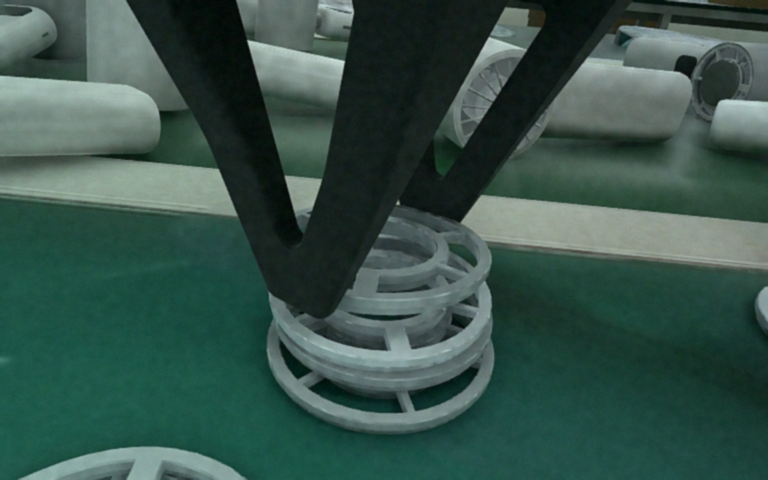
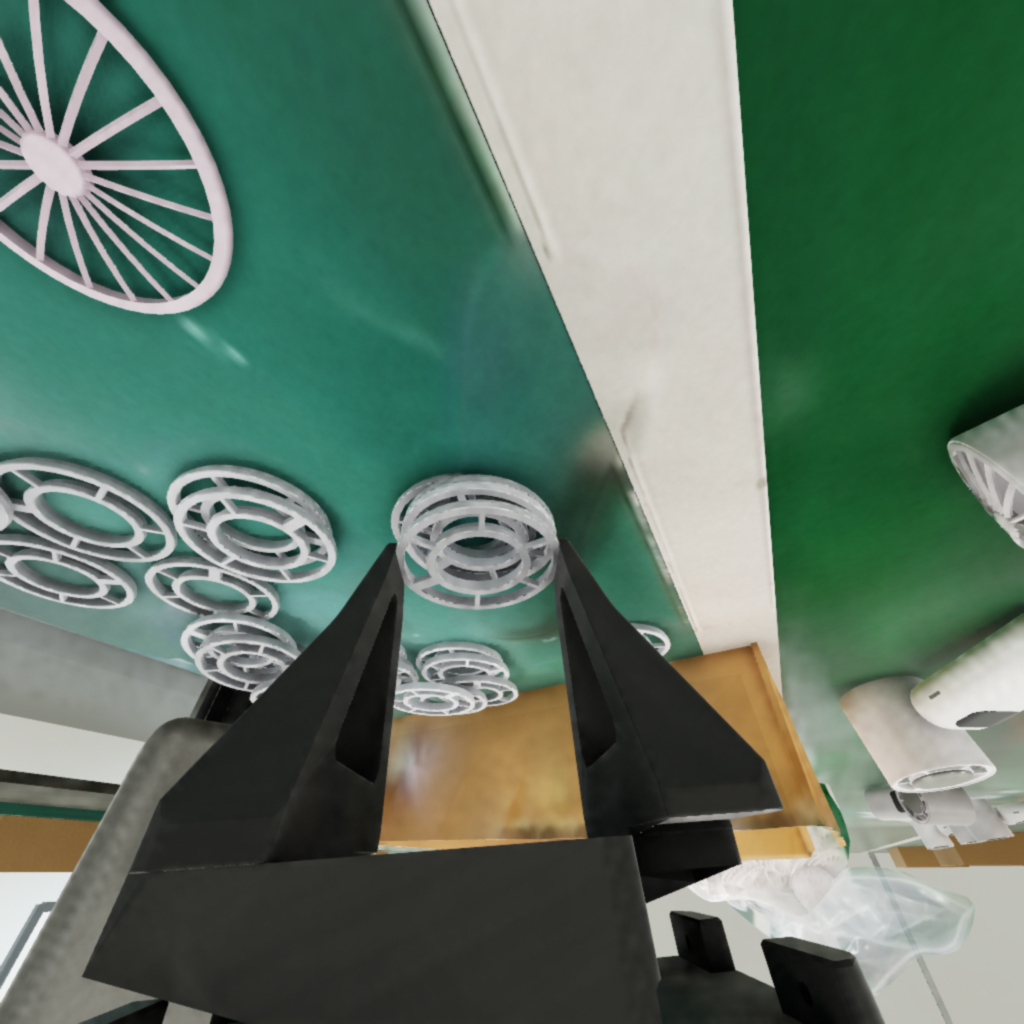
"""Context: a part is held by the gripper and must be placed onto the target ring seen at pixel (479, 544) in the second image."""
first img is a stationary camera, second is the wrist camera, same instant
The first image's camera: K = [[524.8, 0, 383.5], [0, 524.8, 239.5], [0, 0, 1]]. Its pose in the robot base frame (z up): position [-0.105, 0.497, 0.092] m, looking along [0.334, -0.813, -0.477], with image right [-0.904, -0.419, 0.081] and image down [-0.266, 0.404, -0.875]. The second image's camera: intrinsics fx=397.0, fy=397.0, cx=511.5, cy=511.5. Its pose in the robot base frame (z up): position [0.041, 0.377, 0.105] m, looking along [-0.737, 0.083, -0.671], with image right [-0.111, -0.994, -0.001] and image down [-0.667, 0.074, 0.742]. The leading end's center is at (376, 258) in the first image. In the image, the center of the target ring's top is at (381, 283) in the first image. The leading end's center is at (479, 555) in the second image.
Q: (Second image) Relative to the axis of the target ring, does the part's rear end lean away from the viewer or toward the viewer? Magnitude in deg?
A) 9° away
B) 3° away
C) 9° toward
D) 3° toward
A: D
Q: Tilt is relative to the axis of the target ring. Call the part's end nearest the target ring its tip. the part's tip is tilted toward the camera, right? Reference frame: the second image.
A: no
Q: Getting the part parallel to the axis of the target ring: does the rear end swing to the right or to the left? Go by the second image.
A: left
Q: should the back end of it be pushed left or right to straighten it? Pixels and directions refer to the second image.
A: left
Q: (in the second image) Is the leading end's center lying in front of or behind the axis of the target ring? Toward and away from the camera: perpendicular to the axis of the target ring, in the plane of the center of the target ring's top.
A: in front
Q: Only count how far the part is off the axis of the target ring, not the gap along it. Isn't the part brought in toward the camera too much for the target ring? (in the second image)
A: Yes
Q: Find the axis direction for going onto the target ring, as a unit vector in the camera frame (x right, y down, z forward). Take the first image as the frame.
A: [-0.08, 0.88, 0.48]
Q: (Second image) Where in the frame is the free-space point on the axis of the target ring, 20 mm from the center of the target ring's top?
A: (475, 596)
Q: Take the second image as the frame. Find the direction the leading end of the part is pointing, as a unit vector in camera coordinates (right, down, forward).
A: [-0.06, -0.71, 0.70]
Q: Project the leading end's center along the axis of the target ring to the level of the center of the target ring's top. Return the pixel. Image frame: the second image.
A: (480, 540)
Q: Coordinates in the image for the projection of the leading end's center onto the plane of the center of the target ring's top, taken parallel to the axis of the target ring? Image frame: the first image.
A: (374, 279)
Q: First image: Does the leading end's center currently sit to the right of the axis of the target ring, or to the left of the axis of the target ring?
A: left
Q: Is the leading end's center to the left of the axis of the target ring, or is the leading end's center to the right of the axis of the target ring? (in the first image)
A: left
